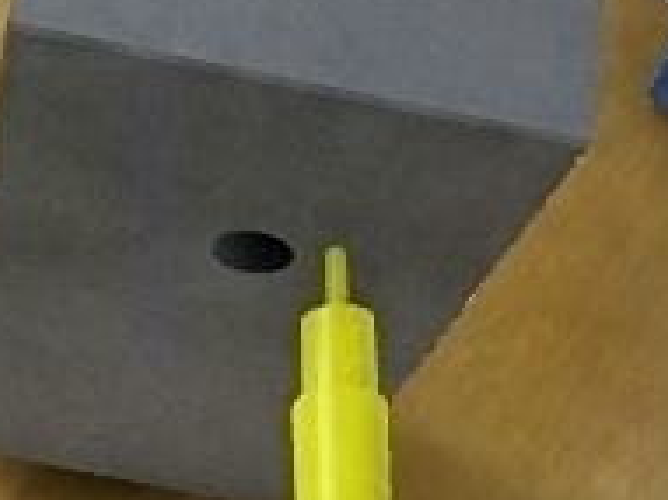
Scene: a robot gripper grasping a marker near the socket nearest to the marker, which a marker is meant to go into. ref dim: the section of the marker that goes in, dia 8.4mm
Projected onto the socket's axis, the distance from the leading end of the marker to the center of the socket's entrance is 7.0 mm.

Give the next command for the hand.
Tilt the marker's tail end 8° left, pivoting on its leading end. Shift the marker 10.0 mm left and 15.4 mm farther from the camera. Then slide it straight in.

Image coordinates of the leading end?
(335, 248)

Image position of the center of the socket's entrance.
(252, 252)

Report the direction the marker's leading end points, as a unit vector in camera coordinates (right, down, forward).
[0.03, -0.94, 0.34]

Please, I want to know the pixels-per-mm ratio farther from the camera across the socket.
3.9

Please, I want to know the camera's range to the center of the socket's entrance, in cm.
21.9 cm

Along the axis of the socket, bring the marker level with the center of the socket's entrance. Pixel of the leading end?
(341, 197)
